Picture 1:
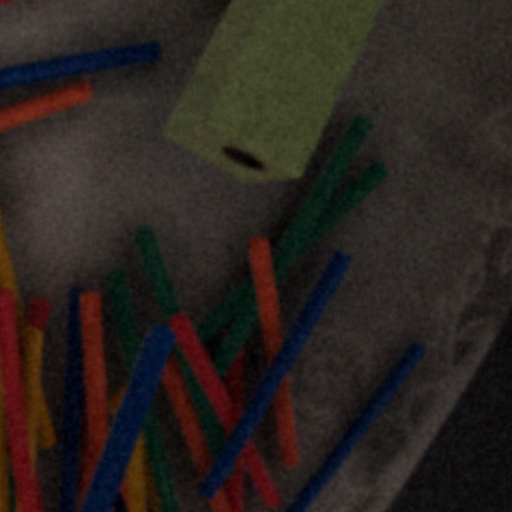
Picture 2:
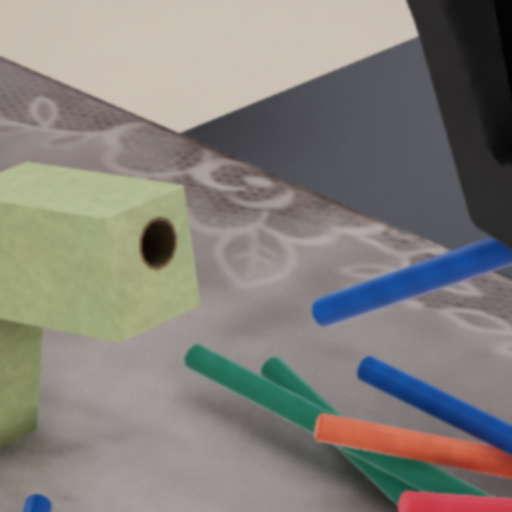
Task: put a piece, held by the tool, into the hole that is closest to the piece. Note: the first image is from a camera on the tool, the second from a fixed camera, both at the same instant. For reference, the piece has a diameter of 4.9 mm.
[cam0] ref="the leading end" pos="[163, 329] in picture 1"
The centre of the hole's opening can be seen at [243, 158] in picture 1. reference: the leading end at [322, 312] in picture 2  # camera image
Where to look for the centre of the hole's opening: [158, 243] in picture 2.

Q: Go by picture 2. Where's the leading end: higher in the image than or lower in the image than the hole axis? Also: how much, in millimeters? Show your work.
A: Leading end at [322, 312], hole at [158, 243]
Gap along the axis ≈ 31.5 mm
Pushed straight in, it lands at [181, 287]
Its miss has a component of 39.5 px toward the bottom of the picture
Scale that way ≈ 6.14 px/mm
Offset = 39.5 / 6.14 = 6.4 mm
=> Lower, 6.4 mm

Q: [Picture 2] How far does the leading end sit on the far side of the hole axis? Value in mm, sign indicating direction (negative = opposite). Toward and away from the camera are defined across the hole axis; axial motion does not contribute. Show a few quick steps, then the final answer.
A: Picture 2: leading end at [322, 312], hole at [158, 243]
Picture 1: leading end at [163, 329], hole at [243, 158]
Let g be the gap along the axis, d the offset away from picture 2's camera, and s the offset downward in picture 2
s ≈ 6.4 mm
In picture 2 it looks 27.3 mm out along the axis: 0.71 g + 0.7 d - 0.01 s = 27.3
In picture 1 it looks 32.9 mm out along the axis: 0.97 g + 0.19 d + 0.18 s = 32.9
Solving: g = 31.3 mm, d = 7.4 mm
=> 7.4

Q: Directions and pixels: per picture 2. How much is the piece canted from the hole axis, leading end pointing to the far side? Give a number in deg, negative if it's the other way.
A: 13

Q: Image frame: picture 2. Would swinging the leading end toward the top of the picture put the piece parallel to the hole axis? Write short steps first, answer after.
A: Leading end at [322, 312]
30 mm back along its center line: [441, 271]
If it were straight, that would be at [469, 338]
The difference has a component of 61.3 px toward the top of the picture
At about 6.66 px/mm, that's 61.3 / 6.66 = 9.2 mm
Its rear end leans asin(9.2 / 30) = 18° that way, so its leading end points toward the bottom of the picture
=> Yes
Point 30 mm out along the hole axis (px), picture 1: [166, 320]
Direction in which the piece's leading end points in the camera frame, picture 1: [0.32, -0.89, 0.31]
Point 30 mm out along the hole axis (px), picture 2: [293, 265]
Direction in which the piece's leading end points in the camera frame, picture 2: [-0.57, 0.22, 0.79]
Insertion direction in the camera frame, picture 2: [-0.72, -0.12, 0.68]
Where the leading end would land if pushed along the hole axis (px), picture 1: [238, 171]

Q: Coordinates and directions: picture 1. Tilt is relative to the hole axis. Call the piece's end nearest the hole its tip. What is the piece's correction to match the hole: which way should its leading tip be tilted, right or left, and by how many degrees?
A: Right, 4 degrees

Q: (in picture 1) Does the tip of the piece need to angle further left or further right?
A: Further right
